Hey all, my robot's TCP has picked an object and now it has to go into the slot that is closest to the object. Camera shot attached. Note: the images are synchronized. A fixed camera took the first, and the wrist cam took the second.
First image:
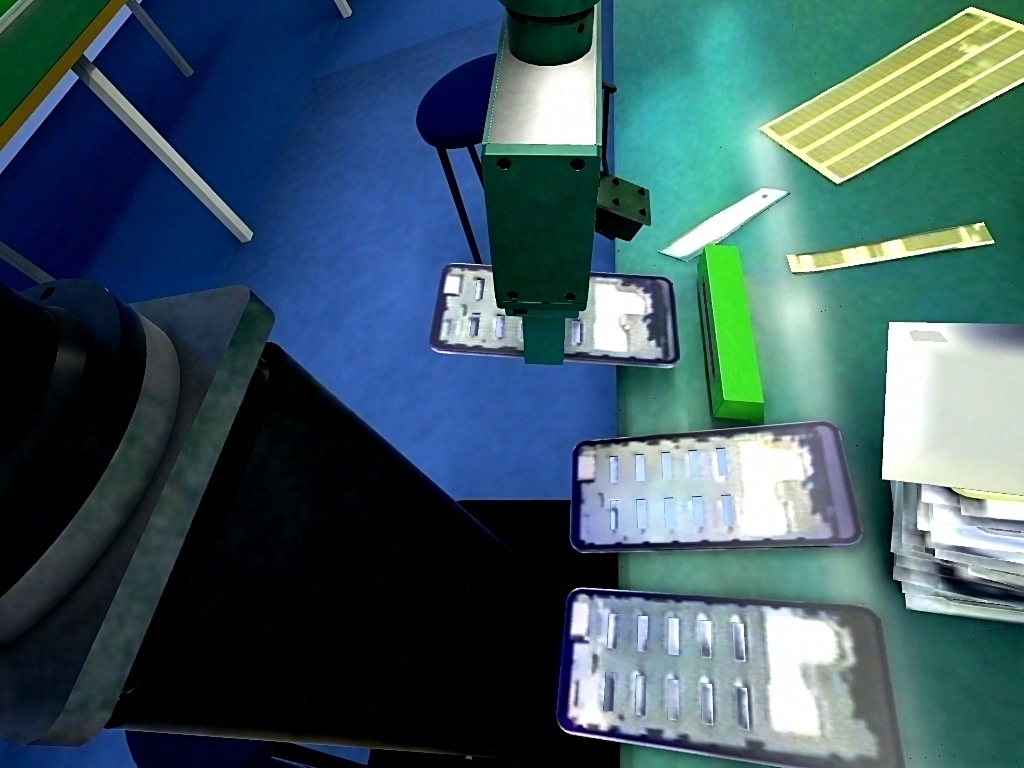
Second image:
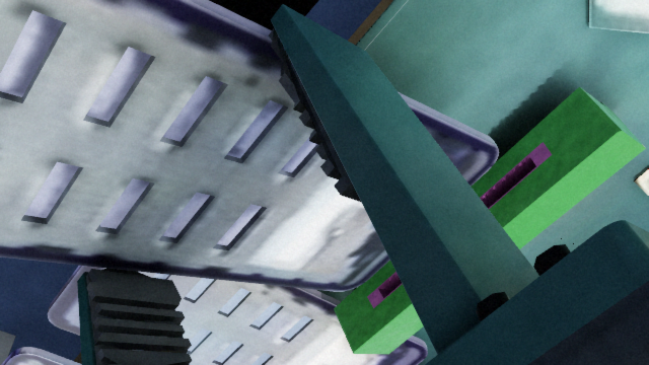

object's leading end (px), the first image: [676, 320]
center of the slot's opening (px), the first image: [708, 327]
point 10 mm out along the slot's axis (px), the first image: [693, 326]
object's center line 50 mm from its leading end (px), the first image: [602, 315]
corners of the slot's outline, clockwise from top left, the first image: [704, 281], [715, 373], [712, 378], [702, 286]
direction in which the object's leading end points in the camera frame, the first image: [1.00, 0.07, -0.03]
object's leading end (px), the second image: [423, 224]
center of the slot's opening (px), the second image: [451, 232]
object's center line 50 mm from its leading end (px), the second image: [319, 198]
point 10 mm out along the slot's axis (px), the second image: [435, 228]
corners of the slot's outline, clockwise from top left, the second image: [378, 288], [528, 156], [536, 166], [383, 299]
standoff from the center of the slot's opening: 21.5 mm
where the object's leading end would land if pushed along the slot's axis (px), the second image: [457, 233]
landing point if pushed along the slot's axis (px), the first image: [709, 323]

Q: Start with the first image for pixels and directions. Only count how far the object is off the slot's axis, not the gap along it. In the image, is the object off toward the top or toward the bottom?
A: Top

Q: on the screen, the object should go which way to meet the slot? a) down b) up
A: a

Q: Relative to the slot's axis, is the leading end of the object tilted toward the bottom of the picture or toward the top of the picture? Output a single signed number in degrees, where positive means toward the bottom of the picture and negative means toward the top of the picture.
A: -0.4

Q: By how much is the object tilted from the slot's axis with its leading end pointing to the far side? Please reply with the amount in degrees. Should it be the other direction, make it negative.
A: +0.2
